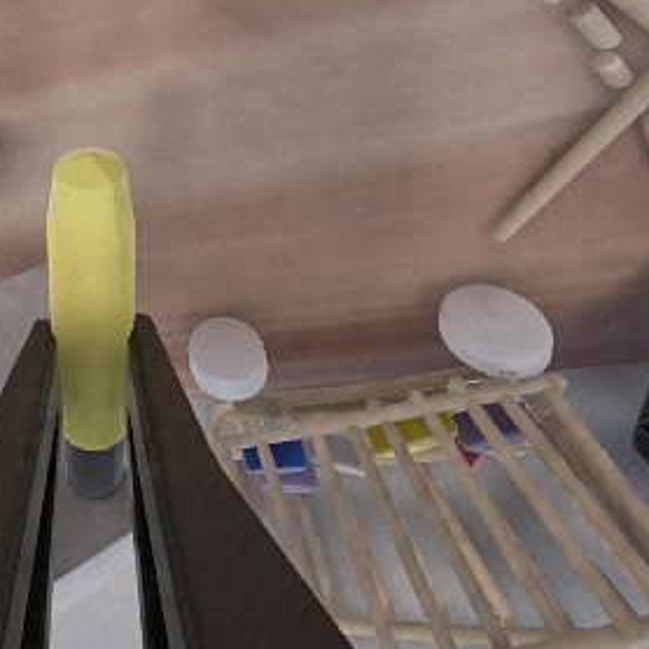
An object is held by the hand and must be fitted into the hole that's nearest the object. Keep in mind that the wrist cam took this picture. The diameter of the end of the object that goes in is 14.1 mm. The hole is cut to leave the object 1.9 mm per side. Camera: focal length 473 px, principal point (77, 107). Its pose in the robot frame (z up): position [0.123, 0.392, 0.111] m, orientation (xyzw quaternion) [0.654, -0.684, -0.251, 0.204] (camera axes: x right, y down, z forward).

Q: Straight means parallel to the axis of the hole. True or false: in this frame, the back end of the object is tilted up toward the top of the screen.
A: True

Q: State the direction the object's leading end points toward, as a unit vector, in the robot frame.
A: [-0.99, 0.01, 0.17]

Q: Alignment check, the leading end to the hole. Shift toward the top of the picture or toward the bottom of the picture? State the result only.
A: up

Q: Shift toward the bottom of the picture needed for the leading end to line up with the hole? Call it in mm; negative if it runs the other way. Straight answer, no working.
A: -6.2

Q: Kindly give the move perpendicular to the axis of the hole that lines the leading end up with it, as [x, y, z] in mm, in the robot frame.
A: [0.0, 0.7, -6.2]

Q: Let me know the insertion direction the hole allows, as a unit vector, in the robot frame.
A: [-1.00, 0.00, 0.00]

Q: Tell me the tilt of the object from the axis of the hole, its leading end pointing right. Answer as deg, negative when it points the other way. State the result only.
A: -1

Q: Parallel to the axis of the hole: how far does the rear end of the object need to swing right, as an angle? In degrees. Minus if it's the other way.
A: -1
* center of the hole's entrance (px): (95, 457)
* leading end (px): (94, 463)
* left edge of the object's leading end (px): (65, 463)
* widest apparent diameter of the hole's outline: 80 px
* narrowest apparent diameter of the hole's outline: 66 px
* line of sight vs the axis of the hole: 16°
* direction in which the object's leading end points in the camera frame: [0.04, 0.88, 0.47]
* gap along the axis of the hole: 17.7 mm
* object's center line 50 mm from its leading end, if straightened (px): (83, 367)
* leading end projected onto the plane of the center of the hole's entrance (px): (97, 486)
